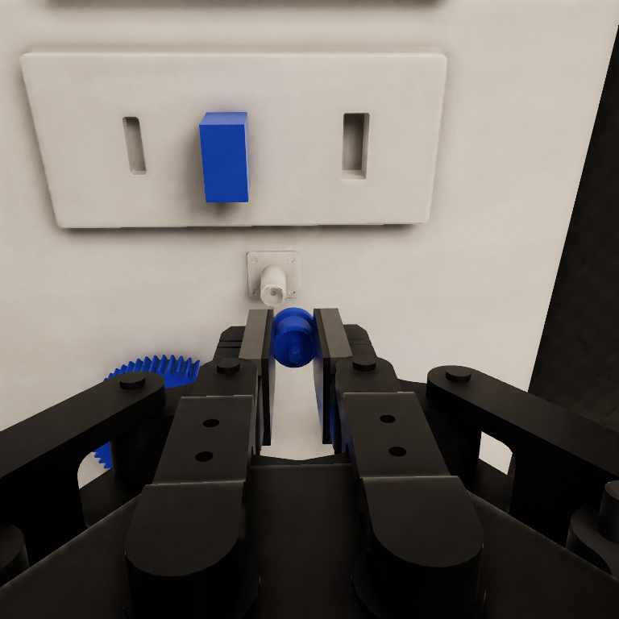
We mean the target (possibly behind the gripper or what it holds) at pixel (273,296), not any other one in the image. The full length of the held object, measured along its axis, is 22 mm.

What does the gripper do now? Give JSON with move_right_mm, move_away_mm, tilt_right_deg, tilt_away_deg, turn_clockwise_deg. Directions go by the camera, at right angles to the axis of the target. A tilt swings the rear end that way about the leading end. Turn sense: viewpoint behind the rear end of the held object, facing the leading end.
{"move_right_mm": -6.2, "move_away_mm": -2.3, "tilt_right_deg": 1, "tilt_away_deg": 10, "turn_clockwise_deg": 0}
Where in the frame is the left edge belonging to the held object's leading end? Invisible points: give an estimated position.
[270, 328]
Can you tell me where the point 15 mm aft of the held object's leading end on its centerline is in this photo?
[294, 348]
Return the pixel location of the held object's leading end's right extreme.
[316, 328]
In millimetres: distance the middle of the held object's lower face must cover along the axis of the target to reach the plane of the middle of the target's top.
16 mm
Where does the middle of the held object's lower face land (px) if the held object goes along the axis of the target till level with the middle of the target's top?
[292, 302]
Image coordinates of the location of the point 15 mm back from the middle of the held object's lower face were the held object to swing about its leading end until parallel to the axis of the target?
[294, 356]
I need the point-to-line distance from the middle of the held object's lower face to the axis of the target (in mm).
7
